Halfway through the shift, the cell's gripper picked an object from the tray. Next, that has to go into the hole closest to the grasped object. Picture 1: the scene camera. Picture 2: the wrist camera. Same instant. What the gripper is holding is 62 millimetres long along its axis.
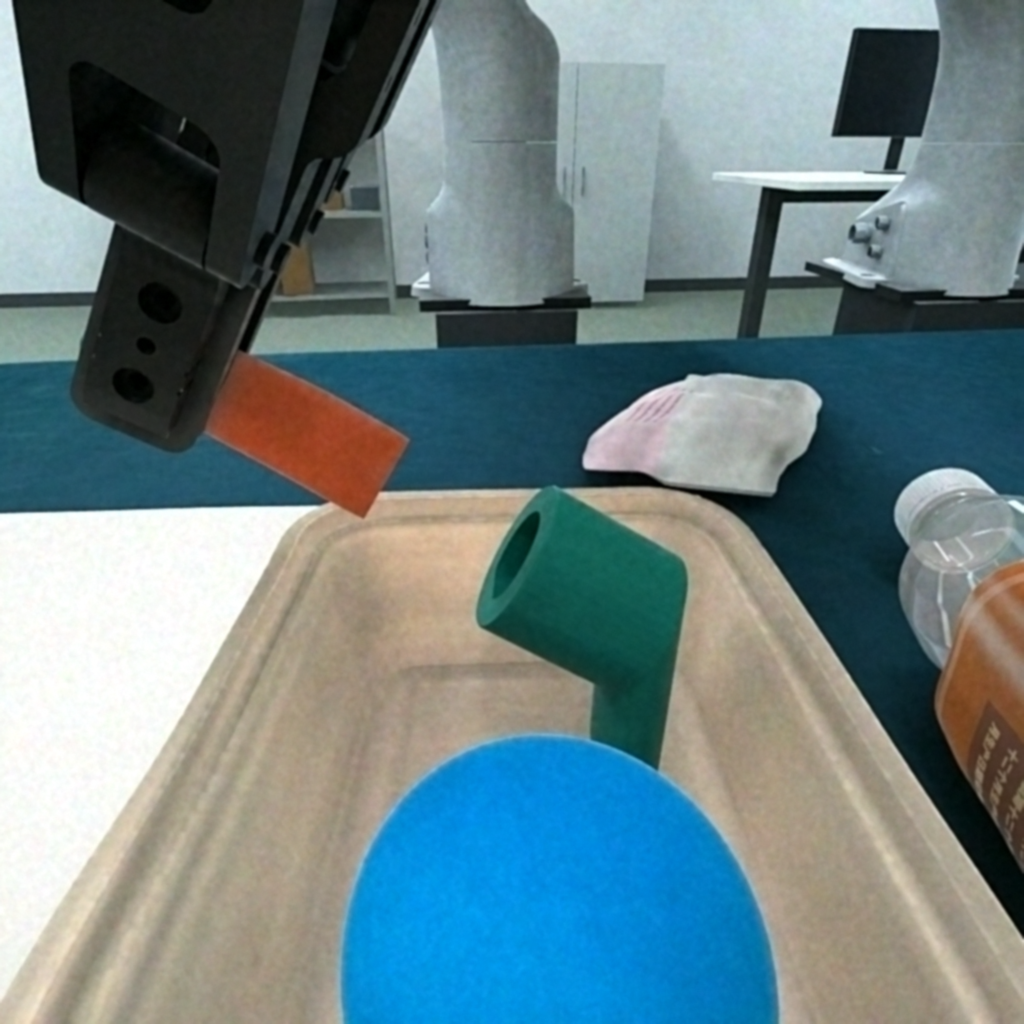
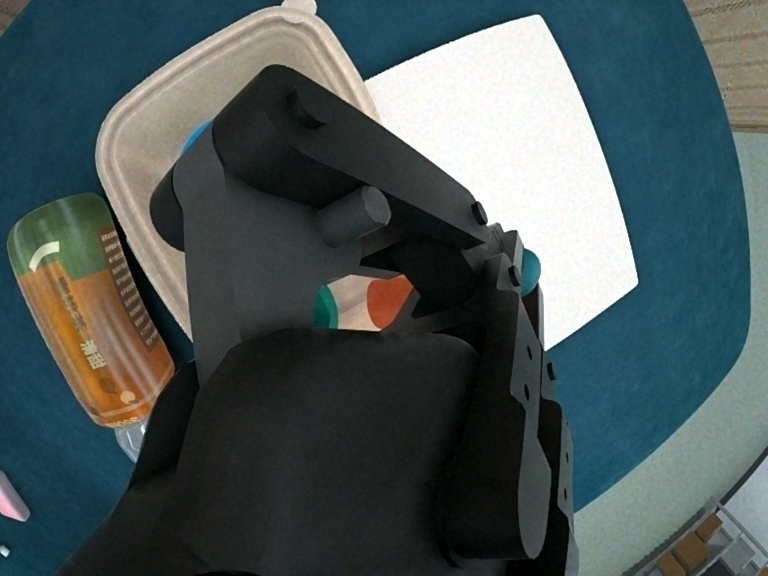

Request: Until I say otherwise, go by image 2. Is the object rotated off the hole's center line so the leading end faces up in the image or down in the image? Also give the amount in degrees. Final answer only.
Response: 2° up
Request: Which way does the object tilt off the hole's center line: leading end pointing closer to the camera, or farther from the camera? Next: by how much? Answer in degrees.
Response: 2° closer
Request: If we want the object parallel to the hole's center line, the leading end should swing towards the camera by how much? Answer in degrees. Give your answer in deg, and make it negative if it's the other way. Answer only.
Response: -2
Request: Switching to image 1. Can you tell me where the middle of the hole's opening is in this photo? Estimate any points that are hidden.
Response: (514, 554)
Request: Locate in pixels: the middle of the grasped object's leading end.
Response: (388, 480)
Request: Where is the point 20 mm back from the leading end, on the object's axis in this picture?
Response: (299, 433)
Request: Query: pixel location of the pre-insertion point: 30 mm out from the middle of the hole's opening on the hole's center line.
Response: (389, 488)
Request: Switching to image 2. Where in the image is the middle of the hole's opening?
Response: (314, 312)
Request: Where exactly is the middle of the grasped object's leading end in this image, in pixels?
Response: (378, 304)
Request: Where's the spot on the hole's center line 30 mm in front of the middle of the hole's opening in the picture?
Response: (374, 300)
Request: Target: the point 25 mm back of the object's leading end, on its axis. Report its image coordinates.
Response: (440, 293)
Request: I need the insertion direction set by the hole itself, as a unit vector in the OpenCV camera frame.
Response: [-0.86, 0.19, 0.46]
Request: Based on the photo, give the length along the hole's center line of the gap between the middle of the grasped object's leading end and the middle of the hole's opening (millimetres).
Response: 31.0
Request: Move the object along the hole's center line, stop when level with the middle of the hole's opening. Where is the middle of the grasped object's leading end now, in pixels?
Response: (315, 316)
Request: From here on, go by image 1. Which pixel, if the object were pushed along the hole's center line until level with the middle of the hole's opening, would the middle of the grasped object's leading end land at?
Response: (516, 548)
